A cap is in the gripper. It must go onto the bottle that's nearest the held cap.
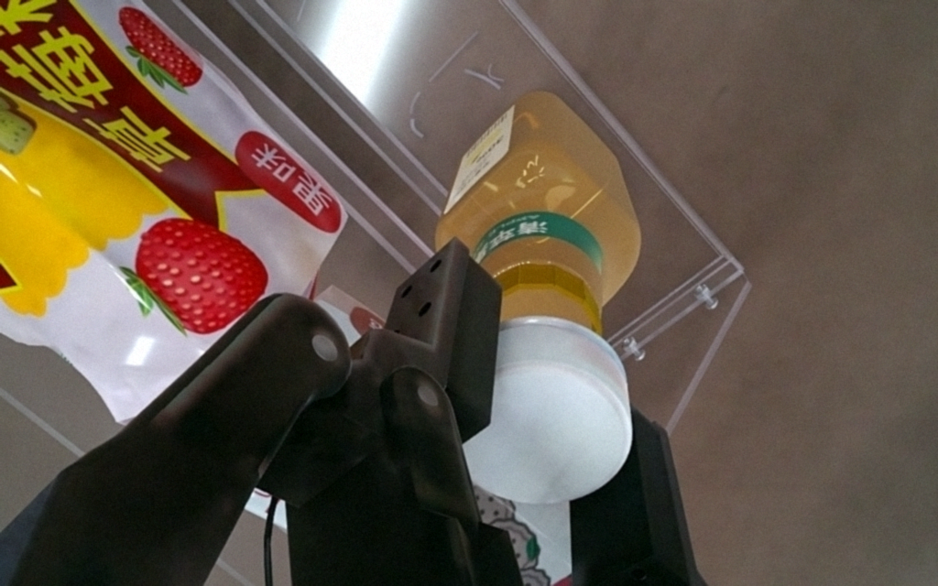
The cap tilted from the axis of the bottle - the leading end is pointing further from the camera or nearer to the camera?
Nearer

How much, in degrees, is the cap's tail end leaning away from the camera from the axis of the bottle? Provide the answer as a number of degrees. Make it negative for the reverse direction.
6

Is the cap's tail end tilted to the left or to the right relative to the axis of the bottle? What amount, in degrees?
0°

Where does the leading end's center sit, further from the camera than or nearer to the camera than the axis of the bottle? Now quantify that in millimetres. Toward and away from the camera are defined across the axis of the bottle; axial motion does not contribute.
Nearer, 0.3 mm

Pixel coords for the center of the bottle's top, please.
(536, 342)

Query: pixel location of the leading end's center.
(537, 388)

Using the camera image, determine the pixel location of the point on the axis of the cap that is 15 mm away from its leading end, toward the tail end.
(537, 433)

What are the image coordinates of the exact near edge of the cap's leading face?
(538, 314)

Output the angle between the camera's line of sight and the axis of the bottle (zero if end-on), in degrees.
29°

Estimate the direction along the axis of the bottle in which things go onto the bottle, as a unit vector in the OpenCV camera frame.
[0.09, -0.42, 0.90]

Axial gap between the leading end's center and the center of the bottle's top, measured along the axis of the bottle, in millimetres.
21.8 mm

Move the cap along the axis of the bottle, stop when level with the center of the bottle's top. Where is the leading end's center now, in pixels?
(537, 341)

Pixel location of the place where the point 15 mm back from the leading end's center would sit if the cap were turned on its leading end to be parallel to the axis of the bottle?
(537, 427)

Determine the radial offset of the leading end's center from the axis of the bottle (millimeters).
0.5 mm
